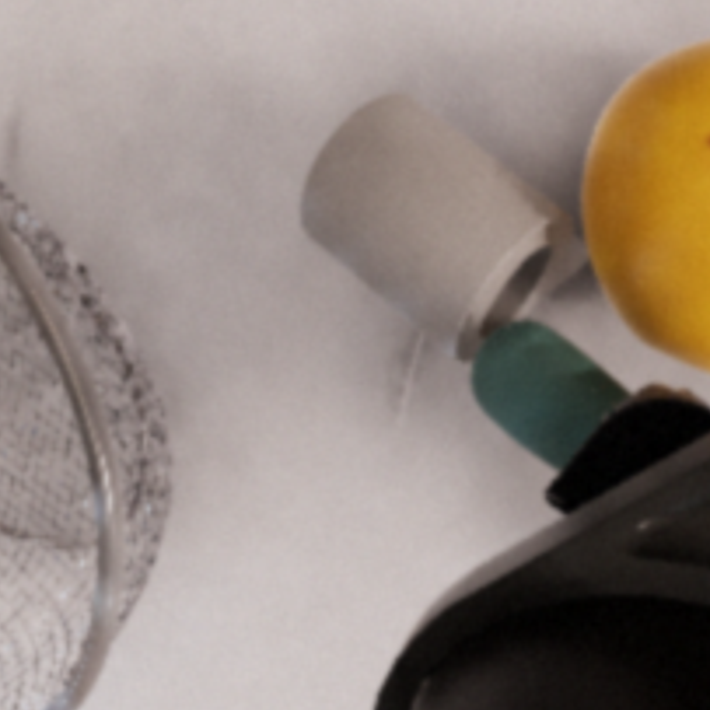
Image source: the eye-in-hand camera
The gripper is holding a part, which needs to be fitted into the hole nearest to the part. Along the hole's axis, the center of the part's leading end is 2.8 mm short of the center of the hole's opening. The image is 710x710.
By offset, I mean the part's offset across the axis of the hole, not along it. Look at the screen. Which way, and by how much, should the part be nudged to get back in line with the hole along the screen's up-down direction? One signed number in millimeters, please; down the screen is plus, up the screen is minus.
-13.1 mm
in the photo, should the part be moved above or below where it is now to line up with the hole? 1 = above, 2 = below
1
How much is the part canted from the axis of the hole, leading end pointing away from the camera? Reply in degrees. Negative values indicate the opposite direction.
2
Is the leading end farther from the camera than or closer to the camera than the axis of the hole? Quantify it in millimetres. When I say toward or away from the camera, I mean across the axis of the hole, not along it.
Hard to tell from this view: probably between 13.0 mm closer and 1.0 mm closer. I'd look again from closer, or from another side.
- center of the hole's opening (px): [515, 292]
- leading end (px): [485, 344]
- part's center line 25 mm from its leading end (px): [571, 414]
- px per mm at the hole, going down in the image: 4.5
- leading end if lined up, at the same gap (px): [525, 300]
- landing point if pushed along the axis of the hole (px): [476, 336]
